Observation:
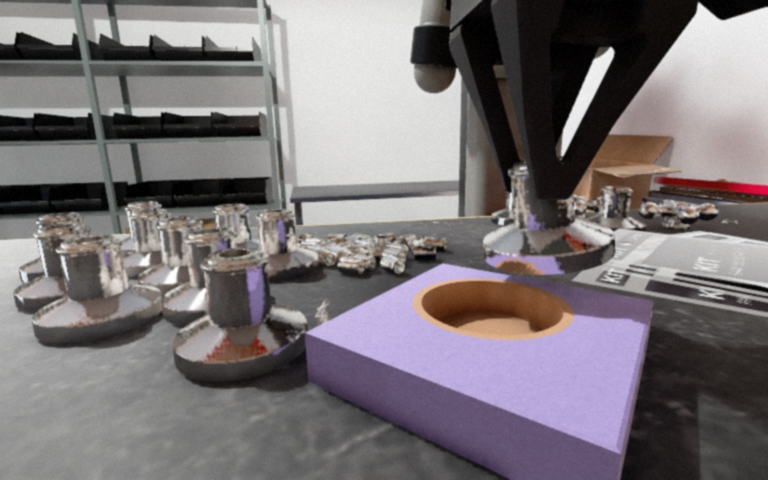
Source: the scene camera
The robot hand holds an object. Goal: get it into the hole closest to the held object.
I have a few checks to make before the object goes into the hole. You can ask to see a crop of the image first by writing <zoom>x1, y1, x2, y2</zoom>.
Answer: <zoom>318, 30, 768, 480</zoom>
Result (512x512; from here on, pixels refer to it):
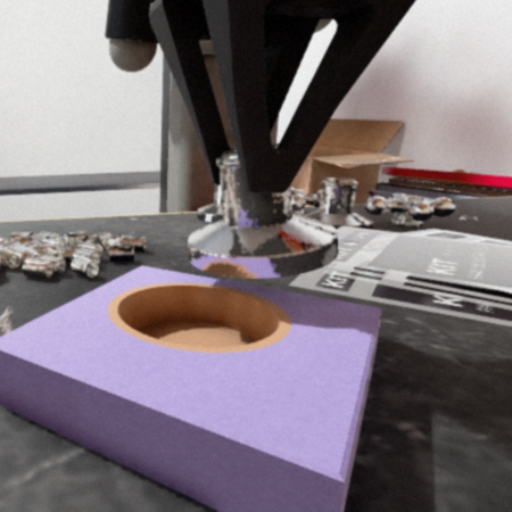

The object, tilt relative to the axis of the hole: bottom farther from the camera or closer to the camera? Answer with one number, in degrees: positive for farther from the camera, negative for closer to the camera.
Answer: 4

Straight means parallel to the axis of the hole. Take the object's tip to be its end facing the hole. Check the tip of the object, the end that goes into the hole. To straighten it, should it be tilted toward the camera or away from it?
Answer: Toward the camera

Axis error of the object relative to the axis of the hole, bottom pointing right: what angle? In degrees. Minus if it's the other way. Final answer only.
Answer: 7

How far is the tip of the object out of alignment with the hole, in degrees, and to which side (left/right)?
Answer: 7 degrees, right

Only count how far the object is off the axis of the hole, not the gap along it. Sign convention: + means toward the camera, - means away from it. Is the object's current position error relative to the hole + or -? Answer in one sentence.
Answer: The error is -.

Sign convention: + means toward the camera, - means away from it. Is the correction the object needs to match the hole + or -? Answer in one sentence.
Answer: The correction is +.

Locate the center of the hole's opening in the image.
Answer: (194, 311)

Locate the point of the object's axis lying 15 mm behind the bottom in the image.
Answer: (256, 217)

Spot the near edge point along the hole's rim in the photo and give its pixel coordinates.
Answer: (186, 345)

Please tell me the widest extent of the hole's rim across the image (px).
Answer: 162

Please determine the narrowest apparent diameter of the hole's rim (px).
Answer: 60

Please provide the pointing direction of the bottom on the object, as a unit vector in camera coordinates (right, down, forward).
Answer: [0.17, 0.95, 0.26]

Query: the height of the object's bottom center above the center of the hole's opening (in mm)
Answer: 16

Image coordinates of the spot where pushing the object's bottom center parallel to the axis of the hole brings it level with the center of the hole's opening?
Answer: (256, 288)
